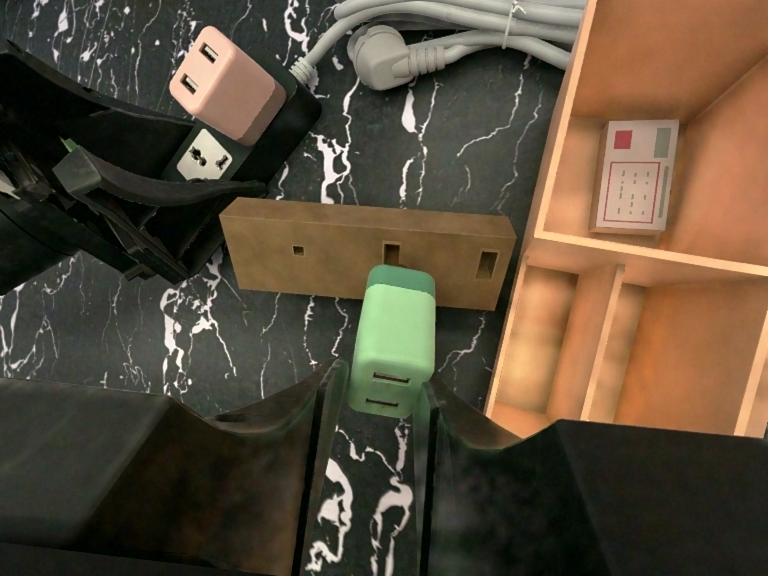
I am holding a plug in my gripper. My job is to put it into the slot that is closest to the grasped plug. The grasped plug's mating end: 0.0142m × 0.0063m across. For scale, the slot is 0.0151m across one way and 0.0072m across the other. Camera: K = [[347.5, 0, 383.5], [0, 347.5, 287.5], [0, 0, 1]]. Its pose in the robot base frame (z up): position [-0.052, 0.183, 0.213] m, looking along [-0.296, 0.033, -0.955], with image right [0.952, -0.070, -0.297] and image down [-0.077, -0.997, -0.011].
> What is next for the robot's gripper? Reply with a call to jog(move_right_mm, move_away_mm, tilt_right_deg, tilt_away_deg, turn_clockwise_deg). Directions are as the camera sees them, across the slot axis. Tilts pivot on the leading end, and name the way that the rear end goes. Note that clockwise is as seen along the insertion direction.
jog(-3.9, -6.2, -1, -7, -9)
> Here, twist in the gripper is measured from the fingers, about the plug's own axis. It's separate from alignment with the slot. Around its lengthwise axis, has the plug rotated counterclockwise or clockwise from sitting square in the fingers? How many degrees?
clockwise, 9 degrees
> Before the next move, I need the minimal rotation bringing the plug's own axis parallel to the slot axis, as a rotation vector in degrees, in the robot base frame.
[-7, 1, 2]
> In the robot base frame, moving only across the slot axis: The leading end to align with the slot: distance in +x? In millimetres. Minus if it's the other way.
-1.6
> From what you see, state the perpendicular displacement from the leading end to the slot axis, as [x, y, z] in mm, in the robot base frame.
[-1.6, 5.4, 4.6]
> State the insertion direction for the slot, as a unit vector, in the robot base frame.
[-0.10, 0.62, -0.78]
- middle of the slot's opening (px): (391, 258)
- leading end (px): (397, 274)
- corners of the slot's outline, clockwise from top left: (384, 243), (399, 244), (397, 272), (383, 270)
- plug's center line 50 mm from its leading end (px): (389, 365)
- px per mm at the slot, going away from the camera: 1.8
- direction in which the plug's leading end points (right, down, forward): [0.09, -0.70, 0.71]
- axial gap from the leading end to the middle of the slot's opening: 4.0 mm
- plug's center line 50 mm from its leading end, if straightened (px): (388, 354)
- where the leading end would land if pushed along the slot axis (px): (398, 270)
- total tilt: 7 degrees
